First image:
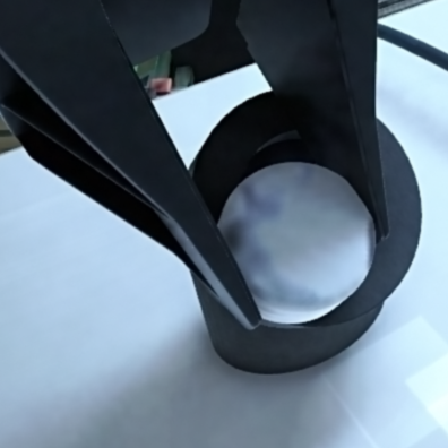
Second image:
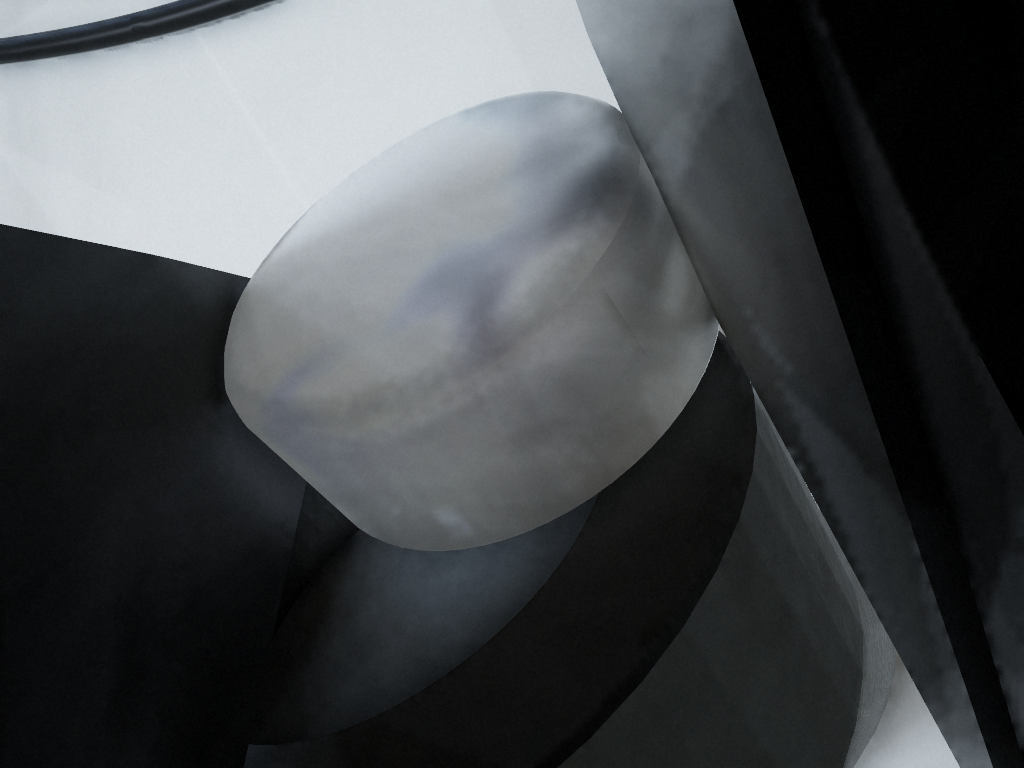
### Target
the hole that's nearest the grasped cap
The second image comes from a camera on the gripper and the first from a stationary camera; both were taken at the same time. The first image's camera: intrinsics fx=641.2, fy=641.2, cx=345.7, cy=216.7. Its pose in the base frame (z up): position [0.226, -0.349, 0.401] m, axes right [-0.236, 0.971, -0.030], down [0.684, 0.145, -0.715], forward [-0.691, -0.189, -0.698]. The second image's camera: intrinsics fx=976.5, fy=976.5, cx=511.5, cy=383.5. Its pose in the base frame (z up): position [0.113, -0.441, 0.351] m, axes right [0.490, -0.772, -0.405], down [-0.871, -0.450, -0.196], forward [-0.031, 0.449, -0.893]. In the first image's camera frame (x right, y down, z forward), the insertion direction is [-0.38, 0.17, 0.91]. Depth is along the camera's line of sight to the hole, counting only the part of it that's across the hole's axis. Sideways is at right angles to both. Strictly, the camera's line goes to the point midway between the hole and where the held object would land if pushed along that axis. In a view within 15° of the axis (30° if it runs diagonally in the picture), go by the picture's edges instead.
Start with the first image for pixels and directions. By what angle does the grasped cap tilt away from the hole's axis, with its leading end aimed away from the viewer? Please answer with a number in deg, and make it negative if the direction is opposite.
1
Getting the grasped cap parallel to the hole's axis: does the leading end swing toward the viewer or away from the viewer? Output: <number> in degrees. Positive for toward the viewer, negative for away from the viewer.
1
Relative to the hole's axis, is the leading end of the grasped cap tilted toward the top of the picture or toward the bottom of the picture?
Down
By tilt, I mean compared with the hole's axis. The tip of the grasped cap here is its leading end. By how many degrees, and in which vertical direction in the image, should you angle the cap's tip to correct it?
10° up
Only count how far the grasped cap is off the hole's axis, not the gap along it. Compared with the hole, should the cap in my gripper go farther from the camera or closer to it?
It should go farther from the camera.
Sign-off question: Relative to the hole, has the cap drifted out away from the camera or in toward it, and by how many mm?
In toward the camera, 16 mm
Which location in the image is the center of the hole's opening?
(314, 202)
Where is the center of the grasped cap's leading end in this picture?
(287, 251)
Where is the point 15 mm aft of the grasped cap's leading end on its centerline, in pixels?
(298, 235)
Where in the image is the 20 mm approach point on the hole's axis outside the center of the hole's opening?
(339, 188)
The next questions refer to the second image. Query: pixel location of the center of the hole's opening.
(386, 528)
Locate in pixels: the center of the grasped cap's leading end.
(512, 368)
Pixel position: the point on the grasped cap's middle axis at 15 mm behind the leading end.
(429, 255)
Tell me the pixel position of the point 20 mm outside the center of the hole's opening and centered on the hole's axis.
(258, 372)
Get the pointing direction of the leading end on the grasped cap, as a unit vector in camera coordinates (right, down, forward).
[0.48, 0.64, 0.60]
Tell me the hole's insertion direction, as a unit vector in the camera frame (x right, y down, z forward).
[0.49, 0.74, 0.45]
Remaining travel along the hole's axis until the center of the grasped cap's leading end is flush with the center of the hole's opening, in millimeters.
6 mm
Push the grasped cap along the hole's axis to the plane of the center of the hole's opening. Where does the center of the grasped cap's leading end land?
(540, 411)
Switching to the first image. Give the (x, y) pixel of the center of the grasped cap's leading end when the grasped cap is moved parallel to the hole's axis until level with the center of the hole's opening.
(282, 253)
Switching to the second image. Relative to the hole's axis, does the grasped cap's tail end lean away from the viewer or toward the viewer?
Toward
